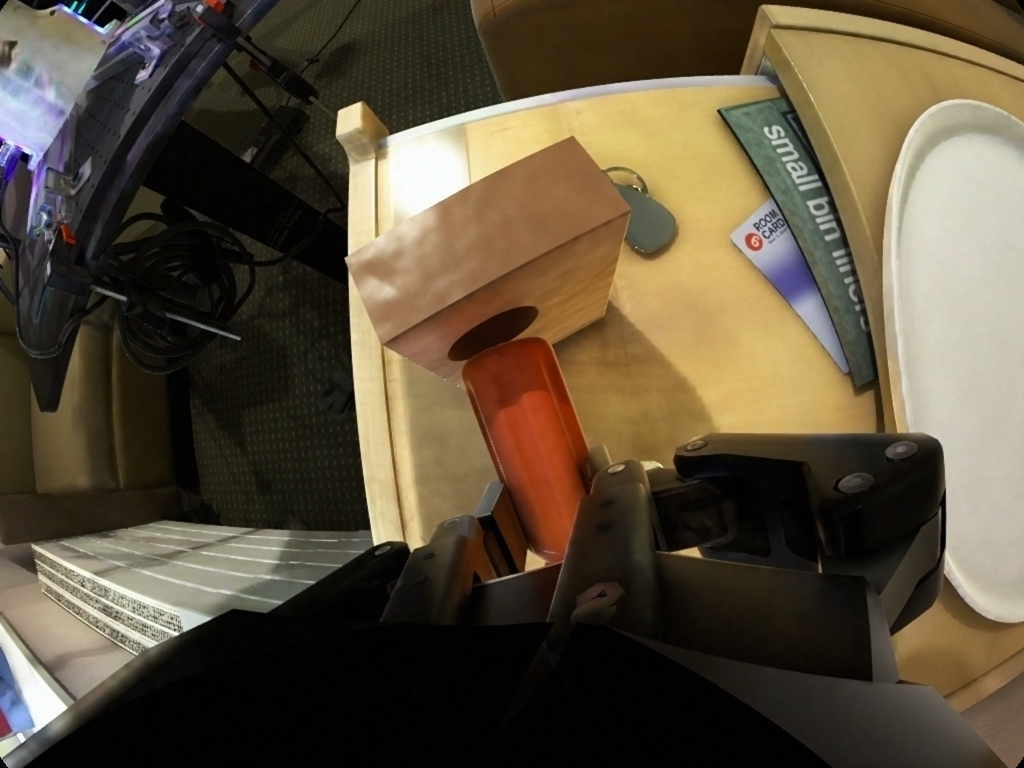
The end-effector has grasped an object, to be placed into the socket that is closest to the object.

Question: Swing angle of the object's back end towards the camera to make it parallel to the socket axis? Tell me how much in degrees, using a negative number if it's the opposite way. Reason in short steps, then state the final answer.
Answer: If it were straight, the object would be seen about 75° from end-on
It's seen about 81° from end-on
Its back end leans 81 - 75 = 6° away from the camera, so its leading end points towards the camera
Answer: 6

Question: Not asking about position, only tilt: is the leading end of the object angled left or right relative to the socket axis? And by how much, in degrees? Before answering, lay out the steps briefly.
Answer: Leading end at (502, 349)
50 mm back along its center line: (554, 496)
If it were straight, that would be at (577, 488)
The difference has a component of 24.5 px left
At about 3.2 px/mm, that's 24.5 / 3.2 = 7.7 mm
Its back end leans asin(7.7 / 50) = 9° that way, so its leading end points right
Answer: right, 9 deg

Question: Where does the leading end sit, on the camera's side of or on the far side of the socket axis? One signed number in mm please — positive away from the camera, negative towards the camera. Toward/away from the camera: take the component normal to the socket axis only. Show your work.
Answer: Leading end at (502, 349), socket at (493, 334)
Gap along the axis ≈ 4.7 mm
Pushed straight in, it lands at (495, 337)
Its miss has a component of 3.0 px away from the camera
Scale that way ≈ 0.91 px/mm
Offset = 3.0 / 0.91 = 3.3 mm
Answer: 3.3
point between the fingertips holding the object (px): (555, 487)
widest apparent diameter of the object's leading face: 85 px
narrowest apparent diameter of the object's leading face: 14 px
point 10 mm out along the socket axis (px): (508, 361)
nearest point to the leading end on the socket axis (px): (500, 347)
